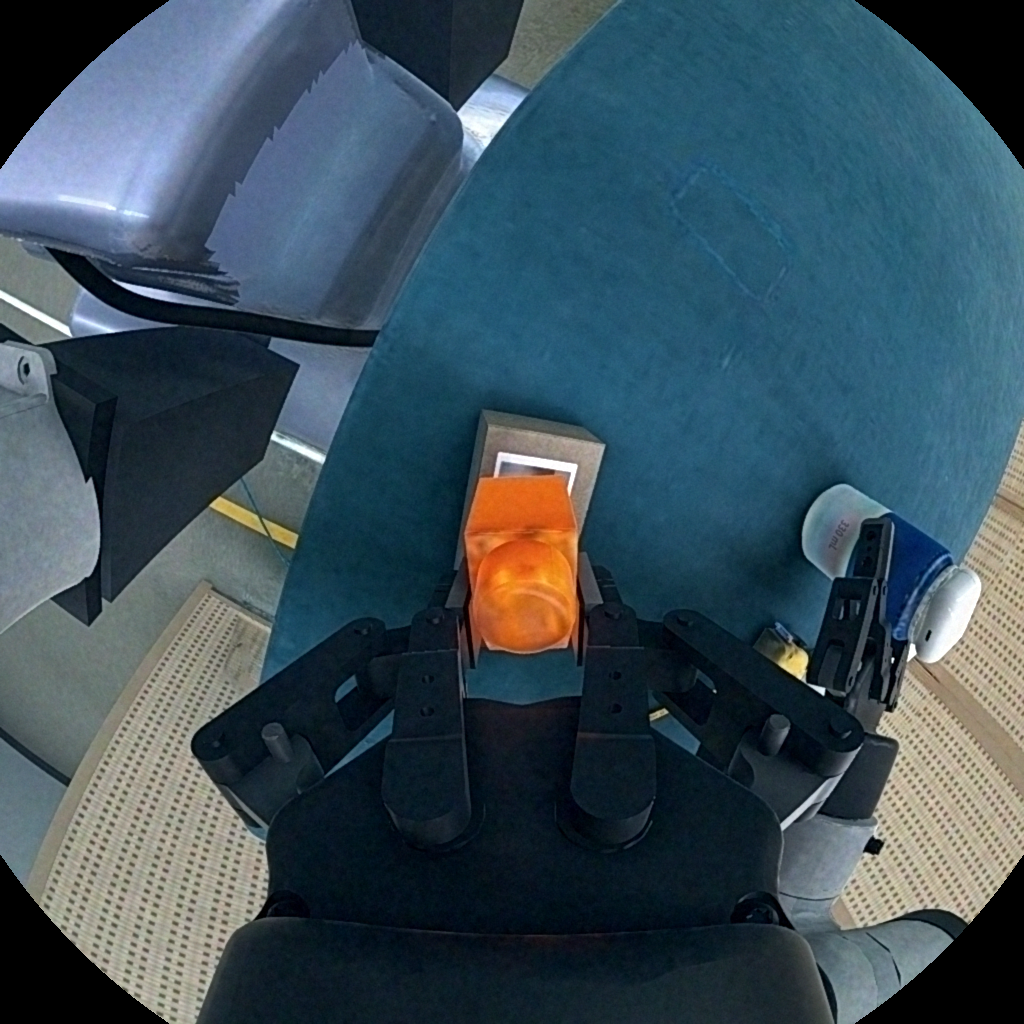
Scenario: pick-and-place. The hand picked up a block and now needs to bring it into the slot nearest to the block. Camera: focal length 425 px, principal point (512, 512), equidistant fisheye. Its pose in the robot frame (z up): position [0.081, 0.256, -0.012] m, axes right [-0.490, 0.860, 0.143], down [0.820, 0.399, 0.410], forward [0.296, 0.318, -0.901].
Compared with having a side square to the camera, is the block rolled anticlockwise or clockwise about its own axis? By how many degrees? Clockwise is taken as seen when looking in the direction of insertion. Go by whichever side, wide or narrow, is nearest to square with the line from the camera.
anticlockwise, 2 deg
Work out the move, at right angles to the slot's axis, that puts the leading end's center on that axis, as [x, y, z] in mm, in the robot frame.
[3.4, 5.5, 0.0]
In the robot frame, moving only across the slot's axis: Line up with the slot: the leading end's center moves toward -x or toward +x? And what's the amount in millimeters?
+x, 3.4 mm
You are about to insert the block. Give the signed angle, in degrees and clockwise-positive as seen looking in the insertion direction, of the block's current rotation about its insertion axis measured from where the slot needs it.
-14°
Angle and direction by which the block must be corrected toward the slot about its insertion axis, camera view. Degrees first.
14° clockwise
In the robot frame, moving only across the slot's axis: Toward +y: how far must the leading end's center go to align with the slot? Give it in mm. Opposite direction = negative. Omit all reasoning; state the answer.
5.5
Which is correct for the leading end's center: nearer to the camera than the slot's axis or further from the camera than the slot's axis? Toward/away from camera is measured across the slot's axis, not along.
nearer
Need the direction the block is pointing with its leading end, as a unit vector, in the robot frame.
[-0.09, 0.14, -0.99]
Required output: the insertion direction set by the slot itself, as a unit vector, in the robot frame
[0.00, 0.00, -1.00]
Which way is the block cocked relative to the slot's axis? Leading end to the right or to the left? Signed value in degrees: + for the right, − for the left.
9
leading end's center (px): (525, 552)
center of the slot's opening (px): (521, 533)
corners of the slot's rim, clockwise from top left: (501, 460), (571, 471), (538, 594), (476, 589)
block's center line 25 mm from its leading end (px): (525, 591)
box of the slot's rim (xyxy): [476, 460, 571, 594]
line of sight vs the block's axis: 30 deg
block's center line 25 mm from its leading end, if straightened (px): (538, 590)
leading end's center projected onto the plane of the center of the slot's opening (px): (514, 522)
